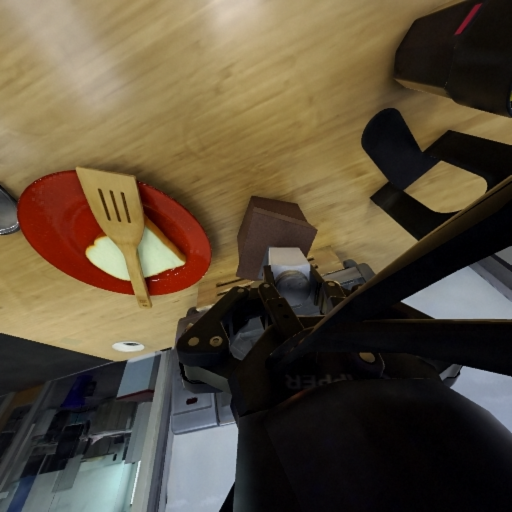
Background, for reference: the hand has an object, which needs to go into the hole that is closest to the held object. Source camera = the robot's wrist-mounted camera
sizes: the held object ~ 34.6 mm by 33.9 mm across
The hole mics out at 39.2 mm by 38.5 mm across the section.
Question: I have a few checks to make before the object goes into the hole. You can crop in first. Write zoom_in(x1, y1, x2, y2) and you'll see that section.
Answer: zoom_in(220, 200, 330, 310)
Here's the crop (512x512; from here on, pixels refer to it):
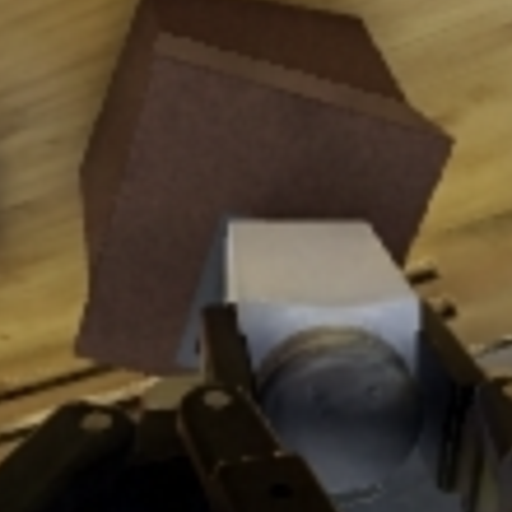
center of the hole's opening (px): (278, 311)
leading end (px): (294, 286)
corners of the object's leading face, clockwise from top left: (227, 220), (367, 220), (357, 349), (225, 348)
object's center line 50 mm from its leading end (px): (324, 380)
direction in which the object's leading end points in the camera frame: [0.02, -0.34, 0.94]
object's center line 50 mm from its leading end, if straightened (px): (325, 386)
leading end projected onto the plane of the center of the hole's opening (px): (285, 257)
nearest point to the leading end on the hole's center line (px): (287, 343)
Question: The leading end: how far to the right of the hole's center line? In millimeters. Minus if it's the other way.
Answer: 6
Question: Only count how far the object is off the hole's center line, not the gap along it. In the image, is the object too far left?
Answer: No
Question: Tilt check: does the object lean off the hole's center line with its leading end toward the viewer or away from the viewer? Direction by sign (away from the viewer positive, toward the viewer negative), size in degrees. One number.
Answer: 2
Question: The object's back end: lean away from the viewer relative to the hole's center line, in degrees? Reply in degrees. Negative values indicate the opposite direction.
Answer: -2
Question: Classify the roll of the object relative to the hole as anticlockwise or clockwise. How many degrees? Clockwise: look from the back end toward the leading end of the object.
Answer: anticlockwise, 16°
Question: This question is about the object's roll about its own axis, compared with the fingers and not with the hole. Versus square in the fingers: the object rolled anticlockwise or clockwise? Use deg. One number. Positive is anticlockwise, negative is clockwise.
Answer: 0
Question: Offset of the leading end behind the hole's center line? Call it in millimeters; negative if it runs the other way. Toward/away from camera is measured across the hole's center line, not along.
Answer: -15
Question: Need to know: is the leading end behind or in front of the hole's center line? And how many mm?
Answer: in front, 15 mm
